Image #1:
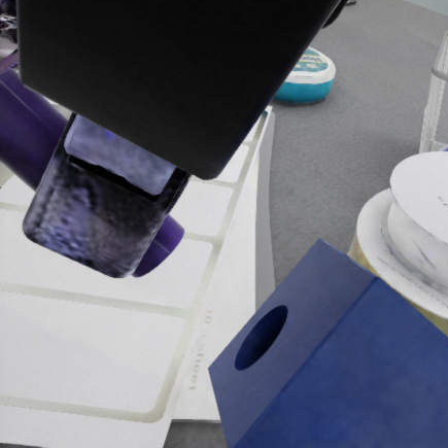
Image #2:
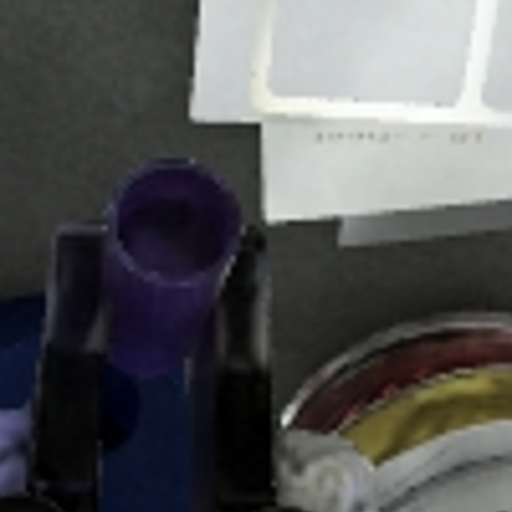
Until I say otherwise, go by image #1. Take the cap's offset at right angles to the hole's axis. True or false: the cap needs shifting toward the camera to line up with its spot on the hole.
True
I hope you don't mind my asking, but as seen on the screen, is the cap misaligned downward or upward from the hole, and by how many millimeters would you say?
Upward, 1.2 mm
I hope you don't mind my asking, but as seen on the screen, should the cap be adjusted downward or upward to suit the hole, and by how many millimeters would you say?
Downward, 1.2 mm
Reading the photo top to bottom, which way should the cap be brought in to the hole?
Toward the bottom
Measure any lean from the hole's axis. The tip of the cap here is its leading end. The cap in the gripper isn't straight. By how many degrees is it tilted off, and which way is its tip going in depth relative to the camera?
7°, tip away from the camera
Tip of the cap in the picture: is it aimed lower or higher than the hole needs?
lower
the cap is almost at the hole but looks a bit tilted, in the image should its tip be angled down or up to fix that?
its tip should be angled up.
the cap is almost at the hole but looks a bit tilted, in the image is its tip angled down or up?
its tip is angled down.
